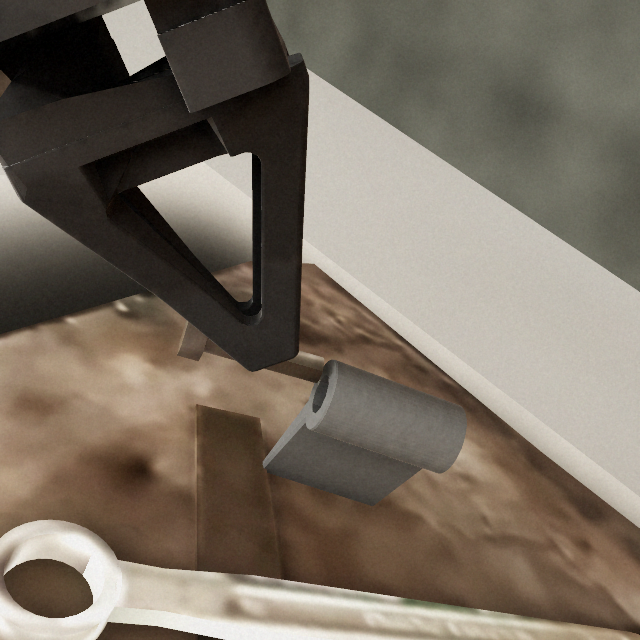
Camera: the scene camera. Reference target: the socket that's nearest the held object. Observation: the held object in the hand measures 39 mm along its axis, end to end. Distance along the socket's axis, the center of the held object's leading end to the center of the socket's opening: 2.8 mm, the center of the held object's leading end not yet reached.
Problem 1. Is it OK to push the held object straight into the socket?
Not yet. Tilt the held object's rear end 4 degrees toward the top of the picture, pivoting on its leading end. Shift the held object 6 mm toward the bottom of the picture. Then guide it straight in.
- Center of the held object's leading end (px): (319, 370)
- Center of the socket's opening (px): (320, 394)
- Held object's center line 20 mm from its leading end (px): (251, 350)
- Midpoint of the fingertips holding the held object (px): (269, 357)
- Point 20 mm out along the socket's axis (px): (254, 370)
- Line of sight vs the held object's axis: 76 degrees
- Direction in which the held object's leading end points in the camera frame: [0.93, 0.28, 0.22]
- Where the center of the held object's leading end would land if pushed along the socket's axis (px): (328, 373)
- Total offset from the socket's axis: 6 mm
